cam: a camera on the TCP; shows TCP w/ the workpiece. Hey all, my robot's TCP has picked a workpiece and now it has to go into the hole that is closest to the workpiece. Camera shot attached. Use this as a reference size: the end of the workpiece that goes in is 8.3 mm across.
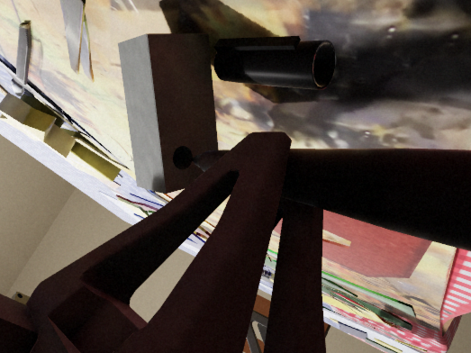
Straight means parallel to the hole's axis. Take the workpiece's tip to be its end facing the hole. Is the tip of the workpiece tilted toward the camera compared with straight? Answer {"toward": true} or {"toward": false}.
{"toward": false}
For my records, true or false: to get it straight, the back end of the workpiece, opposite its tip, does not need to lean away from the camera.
False
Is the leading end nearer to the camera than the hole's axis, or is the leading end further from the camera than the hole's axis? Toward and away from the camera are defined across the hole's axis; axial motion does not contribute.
further
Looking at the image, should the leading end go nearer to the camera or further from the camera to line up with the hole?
nearer
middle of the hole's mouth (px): [182, 157]
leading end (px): [192, 159]
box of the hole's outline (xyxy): [172, 145, 192, 169]
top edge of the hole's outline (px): [184, 145]
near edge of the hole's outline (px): [172, 156]
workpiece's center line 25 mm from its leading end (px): [229, 164]
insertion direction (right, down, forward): [-0.59, -0.11, 0.80]
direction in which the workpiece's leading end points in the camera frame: [-0.49, -0.11, 0.87]
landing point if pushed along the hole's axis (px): [188, 158]
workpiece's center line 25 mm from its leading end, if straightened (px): [236, 165]
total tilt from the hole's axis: 7°
